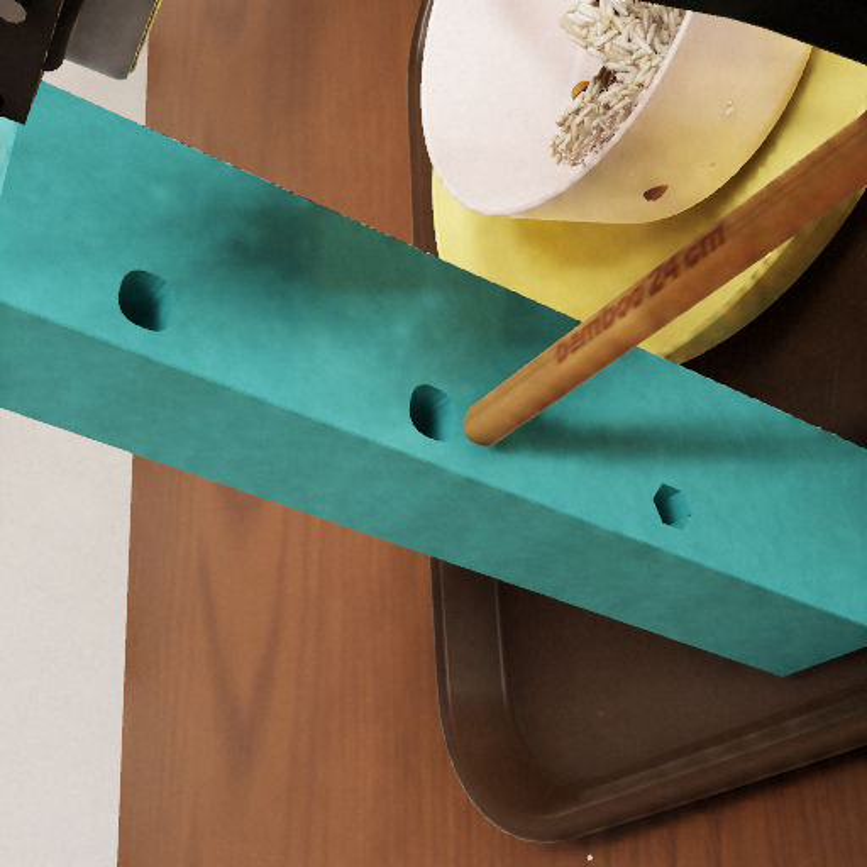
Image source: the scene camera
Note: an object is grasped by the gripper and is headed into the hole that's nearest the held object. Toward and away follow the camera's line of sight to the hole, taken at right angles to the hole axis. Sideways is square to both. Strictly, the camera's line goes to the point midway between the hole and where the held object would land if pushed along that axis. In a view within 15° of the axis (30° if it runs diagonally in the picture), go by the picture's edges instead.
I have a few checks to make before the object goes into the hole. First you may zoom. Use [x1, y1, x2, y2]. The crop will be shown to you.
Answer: [350, 310, 570, 530]
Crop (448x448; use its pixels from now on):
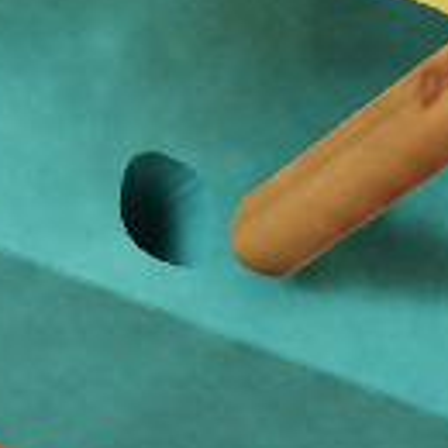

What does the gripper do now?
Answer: Tilt the object's tail end 3° away from the camera, pivoting on its leading end. Move the object 7 mm up in the image and 5 mm toward the camera. Then slide it straight in.

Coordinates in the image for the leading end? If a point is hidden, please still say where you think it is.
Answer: [259, 242]

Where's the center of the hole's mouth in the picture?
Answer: [168, 209]

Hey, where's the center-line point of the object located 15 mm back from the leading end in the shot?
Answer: [355, 172]

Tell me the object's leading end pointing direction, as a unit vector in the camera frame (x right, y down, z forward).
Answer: [-0.51, 0.38, 0.77]

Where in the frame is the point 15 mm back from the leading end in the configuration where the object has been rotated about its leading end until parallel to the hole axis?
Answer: [364, 174]

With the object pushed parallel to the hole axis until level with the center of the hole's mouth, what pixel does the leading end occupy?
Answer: [249, 248]
